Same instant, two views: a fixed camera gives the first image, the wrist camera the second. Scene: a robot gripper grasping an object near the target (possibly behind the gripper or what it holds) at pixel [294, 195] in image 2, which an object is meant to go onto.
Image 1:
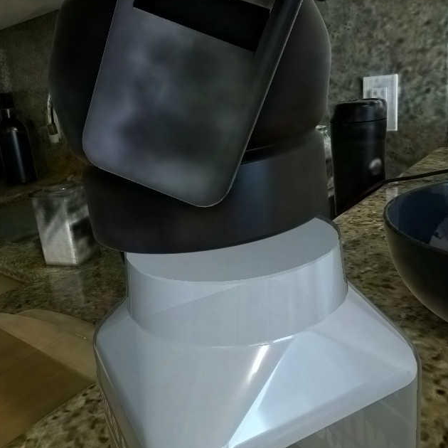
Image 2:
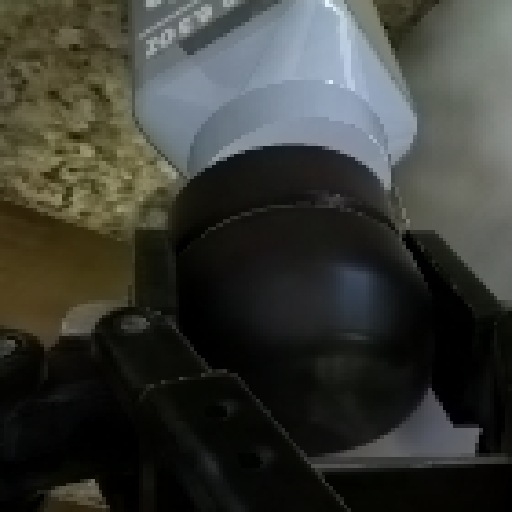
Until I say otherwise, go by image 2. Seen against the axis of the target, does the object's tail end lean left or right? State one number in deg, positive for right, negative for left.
-2
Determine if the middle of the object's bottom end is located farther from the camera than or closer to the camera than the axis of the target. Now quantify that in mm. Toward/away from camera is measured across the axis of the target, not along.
3 mm farther
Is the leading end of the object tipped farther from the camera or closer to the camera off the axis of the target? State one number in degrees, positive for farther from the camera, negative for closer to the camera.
-2
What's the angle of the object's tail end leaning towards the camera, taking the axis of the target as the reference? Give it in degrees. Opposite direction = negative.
-2
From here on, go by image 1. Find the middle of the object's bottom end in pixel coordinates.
(209, 212)
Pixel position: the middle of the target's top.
(229, 234)
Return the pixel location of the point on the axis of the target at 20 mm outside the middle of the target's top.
(219, 134)
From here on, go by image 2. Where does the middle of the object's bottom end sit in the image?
(277, 222)
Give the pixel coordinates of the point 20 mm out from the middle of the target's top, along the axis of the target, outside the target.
(310, 269)
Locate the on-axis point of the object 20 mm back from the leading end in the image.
(289, 301)
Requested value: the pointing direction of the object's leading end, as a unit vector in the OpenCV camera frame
[-0.06, -0.73, 0.68]
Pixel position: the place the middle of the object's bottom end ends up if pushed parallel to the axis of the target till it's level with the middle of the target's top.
(274, 210)
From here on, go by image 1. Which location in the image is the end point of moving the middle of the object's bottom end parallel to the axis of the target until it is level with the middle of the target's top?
(211, 229)
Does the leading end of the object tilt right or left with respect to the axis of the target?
Right
